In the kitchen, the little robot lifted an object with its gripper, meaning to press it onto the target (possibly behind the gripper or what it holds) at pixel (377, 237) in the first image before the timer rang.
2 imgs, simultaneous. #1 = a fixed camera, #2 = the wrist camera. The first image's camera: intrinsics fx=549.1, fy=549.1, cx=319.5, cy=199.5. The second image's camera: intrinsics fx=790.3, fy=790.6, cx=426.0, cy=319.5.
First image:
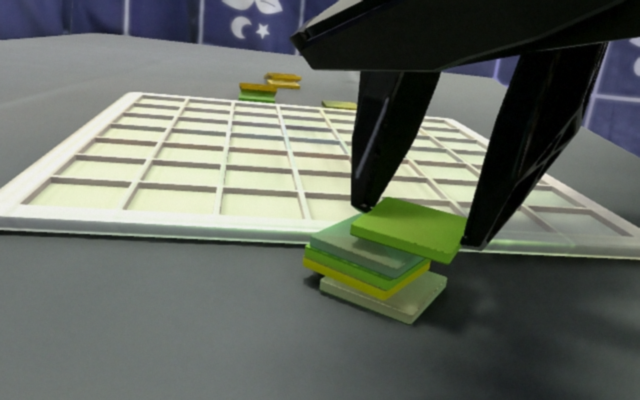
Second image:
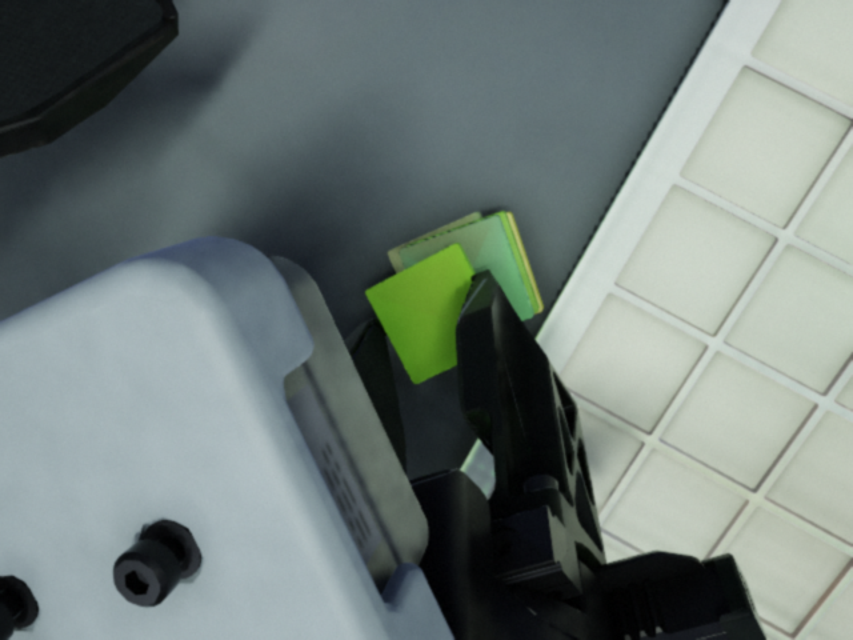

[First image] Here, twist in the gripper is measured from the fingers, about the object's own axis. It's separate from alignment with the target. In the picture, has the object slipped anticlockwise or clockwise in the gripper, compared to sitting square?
anticlockwise

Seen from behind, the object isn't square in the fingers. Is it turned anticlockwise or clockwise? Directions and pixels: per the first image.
anticlockwise

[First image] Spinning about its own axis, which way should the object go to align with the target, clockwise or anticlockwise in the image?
It should go clockwise.

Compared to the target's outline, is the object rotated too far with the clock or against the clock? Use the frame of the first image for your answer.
against

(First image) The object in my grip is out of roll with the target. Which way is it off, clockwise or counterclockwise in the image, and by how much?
Counterclockwise, by 8°.

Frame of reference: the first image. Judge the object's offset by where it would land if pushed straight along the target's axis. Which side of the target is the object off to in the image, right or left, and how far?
Right, 9.5 mm

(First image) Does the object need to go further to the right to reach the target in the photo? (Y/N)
N

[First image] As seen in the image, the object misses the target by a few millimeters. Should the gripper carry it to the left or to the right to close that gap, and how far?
To the left, 9.5 mm

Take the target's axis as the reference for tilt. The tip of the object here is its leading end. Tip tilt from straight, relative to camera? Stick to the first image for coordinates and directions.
2° away from the camera.

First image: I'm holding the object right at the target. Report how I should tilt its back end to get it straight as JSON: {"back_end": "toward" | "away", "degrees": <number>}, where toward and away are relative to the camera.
{"back_end": "away", "degrees": 2}
